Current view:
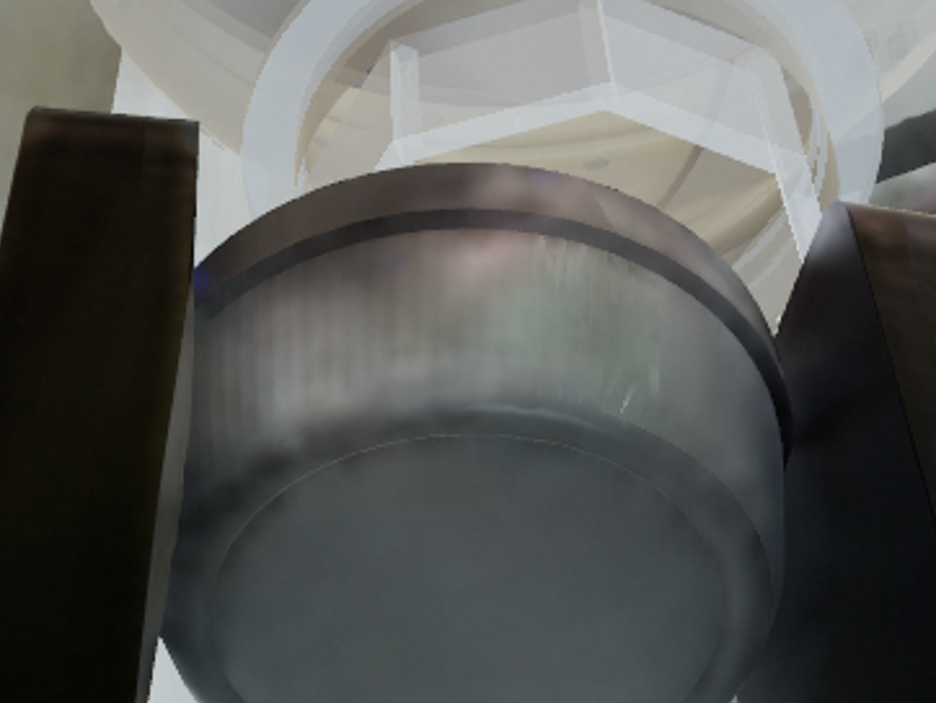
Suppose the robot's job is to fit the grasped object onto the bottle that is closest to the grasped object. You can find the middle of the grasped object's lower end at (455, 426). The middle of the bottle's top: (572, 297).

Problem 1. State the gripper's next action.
Tilt the grasped object's back end 4° away from the camera, pivoting on its leading end. Shift the grasped object 6 mm right and 4 mm towards the camera. Then guide it straight on.
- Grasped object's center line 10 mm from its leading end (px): (465, 597)
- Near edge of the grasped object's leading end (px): (426, 162)
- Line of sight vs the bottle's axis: 45°
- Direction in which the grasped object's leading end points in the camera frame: [0.03, -0.58, 0.82]
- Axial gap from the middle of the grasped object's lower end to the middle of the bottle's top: 4 mm
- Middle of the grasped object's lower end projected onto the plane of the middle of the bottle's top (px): (452, 366)
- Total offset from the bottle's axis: 7 mm
